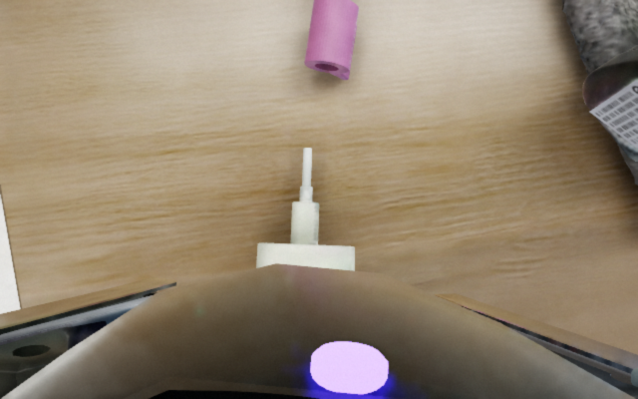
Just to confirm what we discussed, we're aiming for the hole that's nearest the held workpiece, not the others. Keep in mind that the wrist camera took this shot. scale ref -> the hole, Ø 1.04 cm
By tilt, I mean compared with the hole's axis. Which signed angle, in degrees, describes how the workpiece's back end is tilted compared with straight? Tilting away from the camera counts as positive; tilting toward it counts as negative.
-15.1°
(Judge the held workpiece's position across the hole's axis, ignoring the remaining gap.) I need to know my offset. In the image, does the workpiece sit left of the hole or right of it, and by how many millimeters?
Left of it, 2.7 mm
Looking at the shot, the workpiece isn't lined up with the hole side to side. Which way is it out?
Left
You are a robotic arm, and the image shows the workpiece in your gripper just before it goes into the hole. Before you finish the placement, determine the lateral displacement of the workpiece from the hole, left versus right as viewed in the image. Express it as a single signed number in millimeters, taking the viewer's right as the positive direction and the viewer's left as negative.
-2.7 mm
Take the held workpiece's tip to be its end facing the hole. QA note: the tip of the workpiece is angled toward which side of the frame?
Left
